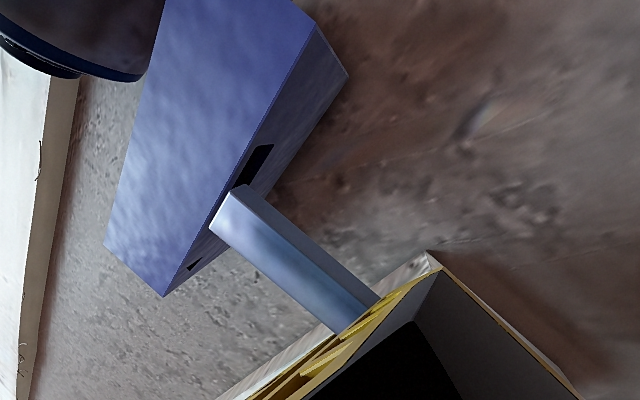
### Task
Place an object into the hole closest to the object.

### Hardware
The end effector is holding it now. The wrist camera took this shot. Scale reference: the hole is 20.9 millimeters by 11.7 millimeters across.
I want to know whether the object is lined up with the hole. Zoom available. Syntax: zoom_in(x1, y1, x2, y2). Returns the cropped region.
zoom_in(70, 50, 380, 360)
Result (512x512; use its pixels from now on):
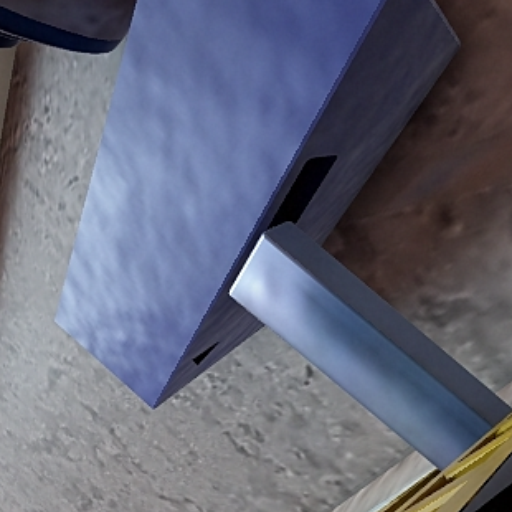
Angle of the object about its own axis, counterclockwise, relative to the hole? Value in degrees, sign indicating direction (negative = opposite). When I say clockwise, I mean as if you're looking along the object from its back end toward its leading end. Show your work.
Across its leading end, its midline runs from (240, 285) to (276, 223)
Matched to the hole, that would run from (239, 285) to (277, 223)
So it's rolled about 1° counterclockwise
Answer: 1
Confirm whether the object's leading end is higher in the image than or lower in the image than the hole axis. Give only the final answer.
lower
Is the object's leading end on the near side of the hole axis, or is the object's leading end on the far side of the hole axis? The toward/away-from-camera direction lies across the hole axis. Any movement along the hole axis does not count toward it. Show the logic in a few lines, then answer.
Leading end at (257, 256), hole at (300, 196)
Gap along the axis ≈ 4.3 mm
Pushed straight in, it lands at (240, 240)
Its miss has a component of 10.4 px to the near side
Scale that way ≈ 1.91 px/mm
Offset = 10.4 / 1.91 = 5.4 mm
Answer: near side
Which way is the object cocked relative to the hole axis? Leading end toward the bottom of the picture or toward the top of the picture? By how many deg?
1° down
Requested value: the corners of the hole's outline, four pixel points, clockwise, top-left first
(308, 158), (339, 154), (295, 224), (261, 238)
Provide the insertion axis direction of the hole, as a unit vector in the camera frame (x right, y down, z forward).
[-0.75, -0.66, 0.01]
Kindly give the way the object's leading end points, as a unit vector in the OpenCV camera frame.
[-0.76, -0.65, -0.02]
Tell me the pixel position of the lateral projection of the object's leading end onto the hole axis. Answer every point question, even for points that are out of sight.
(316, 209)
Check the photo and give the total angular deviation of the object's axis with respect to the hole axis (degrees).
2
